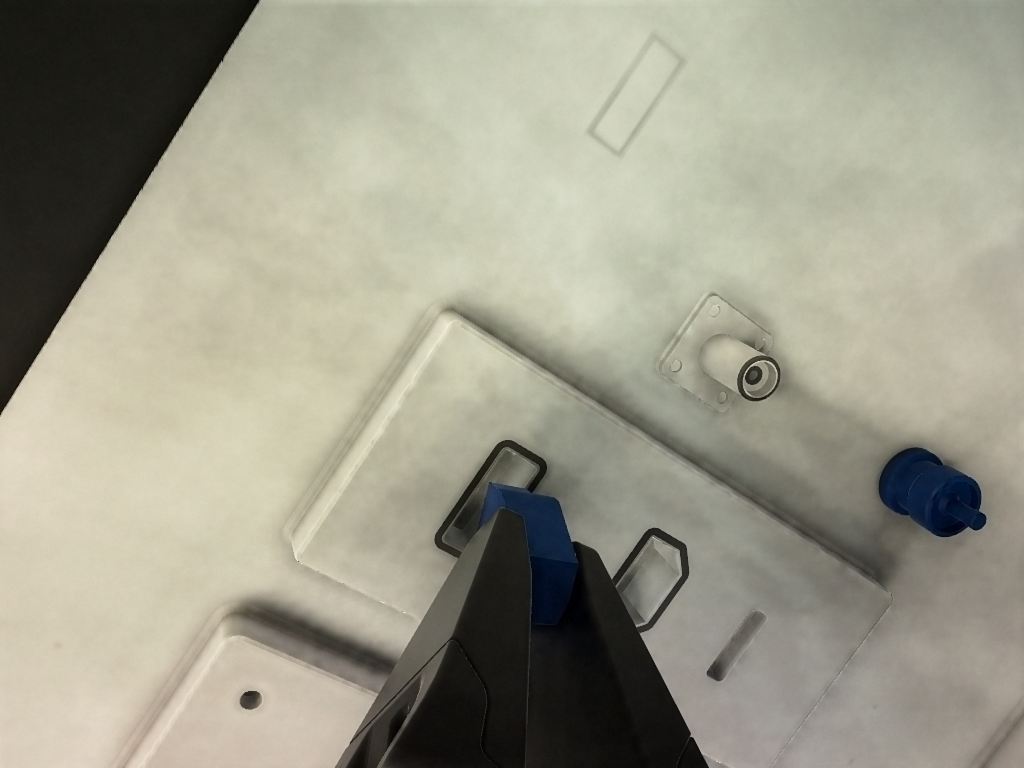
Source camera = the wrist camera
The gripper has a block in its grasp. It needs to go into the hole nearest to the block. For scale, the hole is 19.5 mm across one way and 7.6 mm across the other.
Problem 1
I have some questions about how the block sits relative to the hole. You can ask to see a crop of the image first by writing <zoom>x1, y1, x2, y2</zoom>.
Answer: <zoom>300, 370, 640, 710</zoom>
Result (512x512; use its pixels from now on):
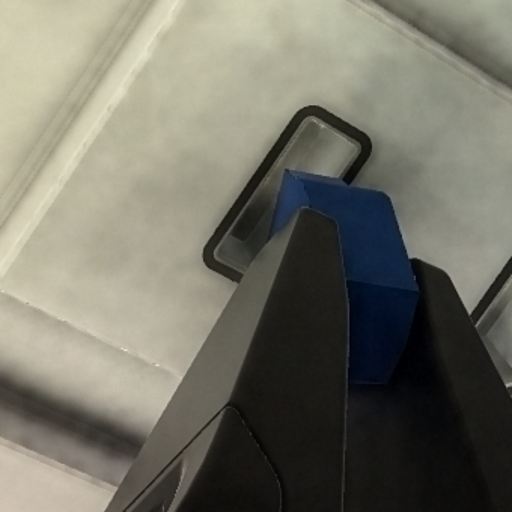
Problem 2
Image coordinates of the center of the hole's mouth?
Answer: (287,201)
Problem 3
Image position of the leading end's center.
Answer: (294,251)
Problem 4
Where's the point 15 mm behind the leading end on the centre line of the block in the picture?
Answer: (332,295)
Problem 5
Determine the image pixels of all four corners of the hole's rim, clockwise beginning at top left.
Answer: (309,118), (359,147), (266,281), (215,254)
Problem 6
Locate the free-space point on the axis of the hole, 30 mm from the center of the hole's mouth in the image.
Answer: (369,324)
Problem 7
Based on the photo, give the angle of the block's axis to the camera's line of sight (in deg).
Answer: 23
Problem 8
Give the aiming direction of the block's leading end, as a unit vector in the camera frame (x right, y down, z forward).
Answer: [-0.27, -0.15, 0.95]
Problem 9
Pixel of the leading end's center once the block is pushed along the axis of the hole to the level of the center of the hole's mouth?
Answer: (270,214)
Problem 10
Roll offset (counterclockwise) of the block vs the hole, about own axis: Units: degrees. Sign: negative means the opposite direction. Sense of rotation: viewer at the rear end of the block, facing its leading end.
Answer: 19
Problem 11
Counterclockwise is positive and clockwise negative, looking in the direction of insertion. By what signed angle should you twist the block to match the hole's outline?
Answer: -19°
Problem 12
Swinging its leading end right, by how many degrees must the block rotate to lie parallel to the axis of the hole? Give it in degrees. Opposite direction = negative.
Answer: -1
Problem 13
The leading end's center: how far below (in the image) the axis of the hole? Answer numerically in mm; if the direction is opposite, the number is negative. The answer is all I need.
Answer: 1.5
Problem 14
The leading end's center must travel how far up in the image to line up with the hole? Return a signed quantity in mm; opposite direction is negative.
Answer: 1.5
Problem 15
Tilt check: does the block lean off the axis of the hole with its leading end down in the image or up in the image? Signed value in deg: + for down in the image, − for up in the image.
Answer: 9
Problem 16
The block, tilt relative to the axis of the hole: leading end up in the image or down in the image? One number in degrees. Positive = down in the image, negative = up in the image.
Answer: 9
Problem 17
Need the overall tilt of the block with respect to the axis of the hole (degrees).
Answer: 9
